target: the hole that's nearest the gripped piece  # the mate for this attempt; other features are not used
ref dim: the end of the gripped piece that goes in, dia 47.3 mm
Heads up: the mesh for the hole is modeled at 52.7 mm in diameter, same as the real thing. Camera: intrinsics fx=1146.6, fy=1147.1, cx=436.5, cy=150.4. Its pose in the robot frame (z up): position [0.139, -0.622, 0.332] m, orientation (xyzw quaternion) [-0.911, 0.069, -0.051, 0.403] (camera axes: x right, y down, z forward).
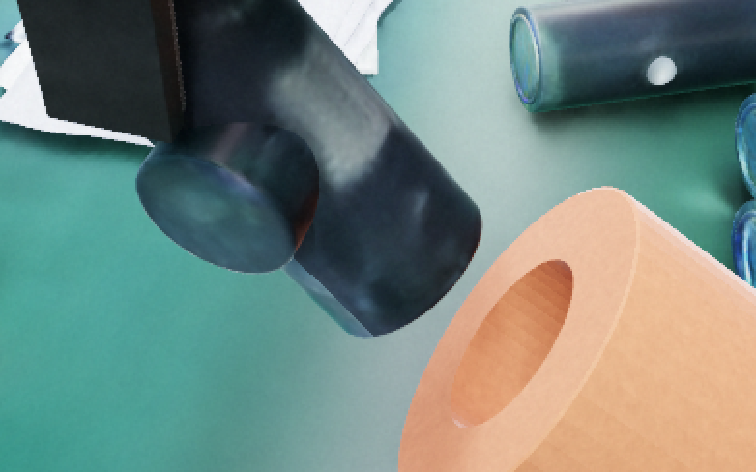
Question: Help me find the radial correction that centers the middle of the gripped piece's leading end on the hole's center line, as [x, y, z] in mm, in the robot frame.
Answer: [-1.4, 3.5, -4.1]
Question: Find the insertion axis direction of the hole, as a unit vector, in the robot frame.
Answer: [0.76, -0.34, -0.55]
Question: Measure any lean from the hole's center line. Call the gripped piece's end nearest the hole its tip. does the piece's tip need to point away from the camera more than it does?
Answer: no
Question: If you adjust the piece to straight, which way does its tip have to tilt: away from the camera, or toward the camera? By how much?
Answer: Toward the camera, 14.0 degrees
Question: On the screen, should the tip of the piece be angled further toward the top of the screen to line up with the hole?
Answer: Yes
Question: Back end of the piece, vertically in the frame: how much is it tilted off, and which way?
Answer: 10.4°, up
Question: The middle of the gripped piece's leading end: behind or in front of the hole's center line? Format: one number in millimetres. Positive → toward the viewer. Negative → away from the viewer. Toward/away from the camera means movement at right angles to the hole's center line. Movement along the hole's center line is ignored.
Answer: 5
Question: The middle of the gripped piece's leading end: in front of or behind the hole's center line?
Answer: In front
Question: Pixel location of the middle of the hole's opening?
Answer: x=509, y=341
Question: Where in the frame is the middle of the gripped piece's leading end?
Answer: x=411, y=267
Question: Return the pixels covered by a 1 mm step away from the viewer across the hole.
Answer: 1.4
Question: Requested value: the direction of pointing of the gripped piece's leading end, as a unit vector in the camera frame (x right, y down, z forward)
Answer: [0.59, 0.68, 0.43]
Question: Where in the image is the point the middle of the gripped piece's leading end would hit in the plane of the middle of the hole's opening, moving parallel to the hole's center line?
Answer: x=518, y=341
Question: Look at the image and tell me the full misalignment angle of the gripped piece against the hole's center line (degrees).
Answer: 17.4
